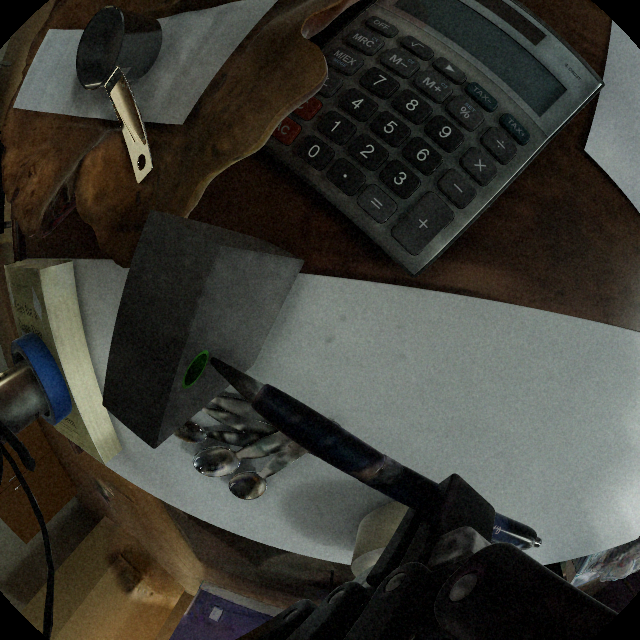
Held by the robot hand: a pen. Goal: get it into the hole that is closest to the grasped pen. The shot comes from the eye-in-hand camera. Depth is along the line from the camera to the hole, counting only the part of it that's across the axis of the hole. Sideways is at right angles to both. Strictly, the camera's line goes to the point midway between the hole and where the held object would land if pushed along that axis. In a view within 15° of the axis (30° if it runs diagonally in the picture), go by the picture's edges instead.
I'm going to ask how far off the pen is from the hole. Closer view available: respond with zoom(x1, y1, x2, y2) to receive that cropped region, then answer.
zoom(140, 290, 310, 460)
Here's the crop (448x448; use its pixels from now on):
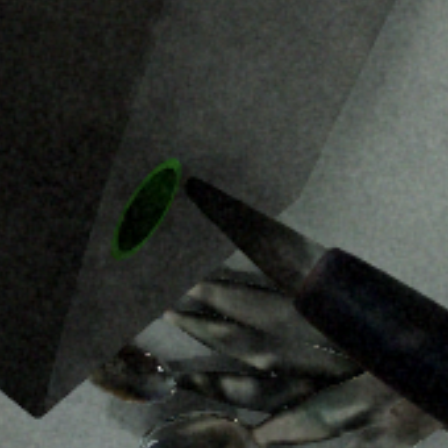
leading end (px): (186, 181)
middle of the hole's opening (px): (147, 210)
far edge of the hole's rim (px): (160, 217)
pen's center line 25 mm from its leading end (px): (379, 323)
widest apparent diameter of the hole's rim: 97 px
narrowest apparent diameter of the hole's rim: 33 px
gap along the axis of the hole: 2.1 mm
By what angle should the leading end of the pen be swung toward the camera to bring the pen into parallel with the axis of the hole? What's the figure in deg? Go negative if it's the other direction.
-2.0
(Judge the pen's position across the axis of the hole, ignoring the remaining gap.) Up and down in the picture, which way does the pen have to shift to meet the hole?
Down
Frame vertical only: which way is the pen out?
Toward the top
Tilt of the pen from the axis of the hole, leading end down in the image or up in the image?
up
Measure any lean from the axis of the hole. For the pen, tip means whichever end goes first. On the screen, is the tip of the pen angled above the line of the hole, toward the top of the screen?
Yes
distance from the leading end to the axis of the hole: 4.9 mm
